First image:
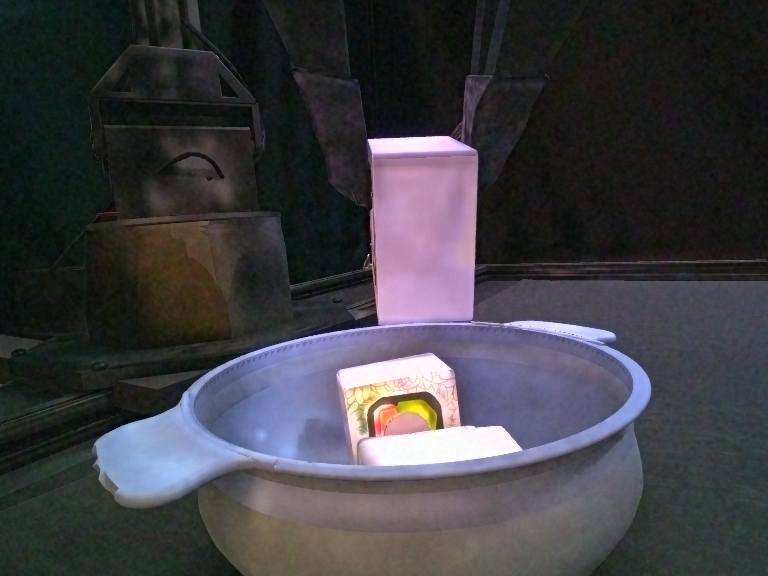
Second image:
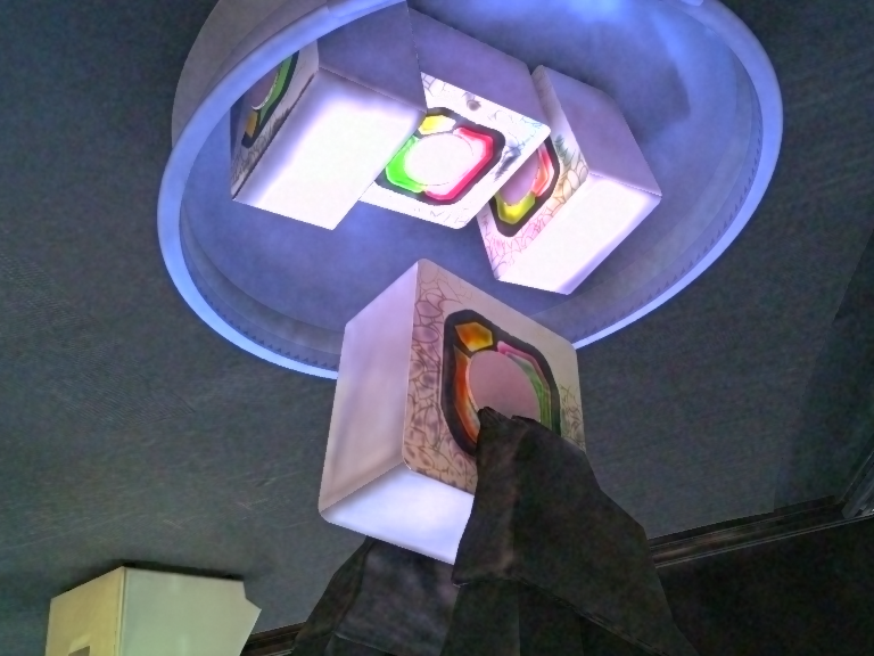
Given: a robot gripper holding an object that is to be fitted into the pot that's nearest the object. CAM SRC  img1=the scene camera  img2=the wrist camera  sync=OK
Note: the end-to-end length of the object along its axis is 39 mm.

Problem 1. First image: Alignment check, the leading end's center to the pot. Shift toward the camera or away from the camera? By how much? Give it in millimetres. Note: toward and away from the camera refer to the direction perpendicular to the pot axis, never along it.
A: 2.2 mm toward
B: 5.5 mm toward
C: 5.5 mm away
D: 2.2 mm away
C
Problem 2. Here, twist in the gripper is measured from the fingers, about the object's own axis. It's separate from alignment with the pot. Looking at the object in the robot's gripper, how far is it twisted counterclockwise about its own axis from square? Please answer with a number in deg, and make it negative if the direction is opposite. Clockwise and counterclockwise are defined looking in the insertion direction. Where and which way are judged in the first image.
-1
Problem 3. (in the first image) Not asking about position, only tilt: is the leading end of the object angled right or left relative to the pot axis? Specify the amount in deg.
Left, 3°
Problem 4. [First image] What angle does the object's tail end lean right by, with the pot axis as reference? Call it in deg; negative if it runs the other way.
3
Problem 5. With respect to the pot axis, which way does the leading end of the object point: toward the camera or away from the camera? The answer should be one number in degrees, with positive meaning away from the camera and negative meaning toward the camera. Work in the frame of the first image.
13
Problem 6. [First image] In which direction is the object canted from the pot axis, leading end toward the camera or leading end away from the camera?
Away
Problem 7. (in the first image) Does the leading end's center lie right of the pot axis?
Yes
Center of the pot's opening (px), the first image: [408, 369]
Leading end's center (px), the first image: [416, 295]
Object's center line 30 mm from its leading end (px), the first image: [415, 181]
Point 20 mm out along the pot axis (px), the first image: [403, 299]
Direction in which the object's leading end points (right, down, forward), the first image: [0.03, 0.93, 0.36]
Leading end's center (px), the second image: [462, 331]
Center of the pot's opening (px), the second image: [474, 240]
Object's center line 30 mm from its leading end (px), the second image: [458, 478]
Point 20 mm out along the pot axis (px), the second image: [495, 322]
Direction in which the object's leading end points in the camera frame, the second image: [0.04, -0.78, 0.63]
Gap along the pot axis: 21.5 mm
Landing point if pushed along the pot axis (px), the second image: [443, 241]
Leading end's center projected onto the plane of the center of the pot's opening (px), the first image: [422, 374]
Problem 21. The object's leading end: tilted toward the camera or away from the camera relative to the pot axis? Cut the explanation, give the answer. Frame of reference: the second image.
Away
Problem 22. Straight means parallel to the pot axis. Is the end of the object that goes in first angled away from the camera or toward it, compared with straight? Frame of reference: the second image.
away
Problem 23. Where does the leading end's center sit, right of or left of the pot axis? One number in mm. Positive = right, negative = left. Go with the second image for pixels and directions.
-6.3
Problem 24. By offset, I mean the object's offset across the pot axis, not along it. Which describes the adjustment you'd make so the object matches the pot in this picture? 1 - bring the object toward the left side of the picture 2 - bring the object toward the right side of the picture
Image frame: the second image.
2
